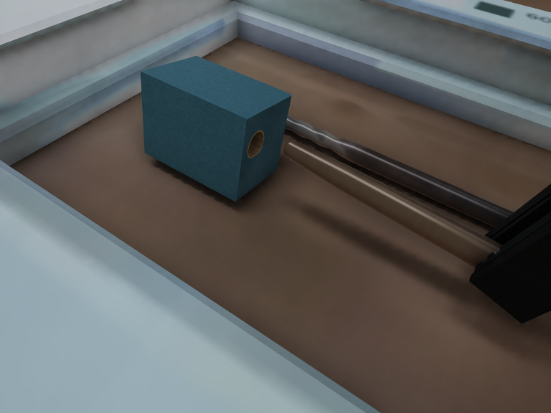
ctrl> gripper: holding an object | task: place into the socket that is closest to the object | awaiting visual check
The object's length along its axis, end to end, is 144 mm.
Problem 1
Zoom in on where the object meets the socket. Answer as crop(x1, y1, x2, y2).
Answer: crop(220, 50, 410, 240)
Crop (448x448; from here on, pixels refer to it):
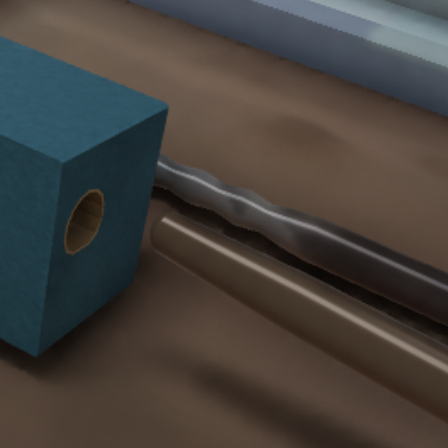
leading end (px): (154, 225)
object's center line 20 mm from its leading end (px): (286, 297)
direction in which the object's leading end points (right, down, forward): [-0.83, -0.50, 0.26]
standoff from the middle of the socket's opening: 9.4 mm
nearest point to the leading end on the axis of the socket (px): (143, 249)
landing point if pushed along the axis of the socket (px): (95, 199)
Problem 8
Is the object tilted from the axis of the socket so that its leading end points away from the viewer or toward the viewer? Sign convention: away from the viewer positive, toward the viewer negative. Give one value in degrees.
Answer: -3
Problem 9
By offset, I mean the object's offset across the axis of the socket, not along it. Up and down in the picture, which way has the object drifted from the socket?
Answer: Up
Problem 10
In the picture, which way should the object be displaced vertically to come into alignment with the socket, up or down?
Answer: Down
